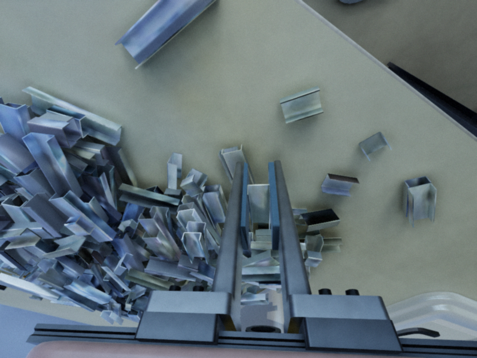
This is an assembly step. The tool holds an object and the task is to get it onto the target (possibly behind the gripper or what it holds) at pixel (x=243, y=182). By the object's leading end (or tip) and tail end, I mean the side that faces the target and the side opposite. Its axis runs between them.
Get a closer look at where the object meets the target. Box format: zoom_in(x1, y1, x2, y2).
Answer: zoom_in(190, 120, 320, 250)
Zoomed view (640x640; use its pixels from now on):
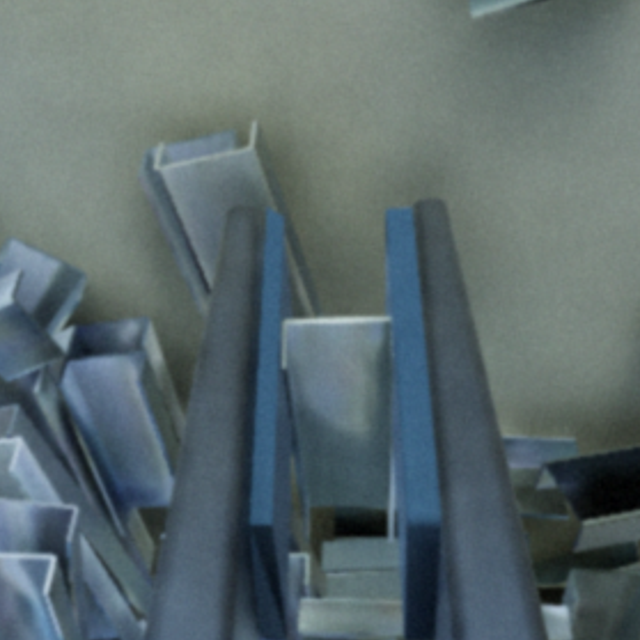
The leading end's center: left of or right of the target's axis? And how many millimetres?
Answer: Right, 11.4 mm
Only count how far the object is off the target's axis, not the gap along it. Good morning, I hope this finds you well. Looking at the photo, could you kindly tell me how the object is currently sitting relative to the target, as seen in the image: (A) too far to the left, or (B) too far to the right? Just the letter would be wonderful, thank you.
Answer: B
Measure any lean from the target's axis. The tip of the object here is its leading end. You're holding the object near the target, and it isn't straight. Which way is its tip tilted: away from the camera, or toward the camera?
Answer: toward
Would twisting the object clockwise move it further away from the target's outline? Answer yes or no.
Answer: Yes
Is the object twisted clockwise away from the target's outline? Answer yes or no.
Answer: Yes
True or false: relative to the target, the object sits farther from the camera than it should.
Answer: True
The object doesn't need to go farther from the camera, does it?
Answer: No, it doesn't.
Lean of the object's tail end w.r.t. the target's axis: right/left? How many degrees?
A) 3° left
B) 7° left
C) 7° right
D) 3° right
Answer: D
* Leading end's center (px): (343, 423)
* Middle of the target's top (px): (261, 310)
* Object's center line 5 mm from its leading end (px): (344, 459)
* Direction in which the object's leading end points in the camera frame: [0.03, -0.83, 0.56]
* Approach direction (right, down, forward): [0.08, -0.65, 0.75]
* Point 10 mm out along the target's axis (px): (255, 364)
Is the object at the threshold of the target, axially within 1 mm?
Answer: No
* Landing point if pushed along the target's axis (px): (344, 363)
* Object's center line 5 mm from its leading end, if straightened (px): (343, 453)
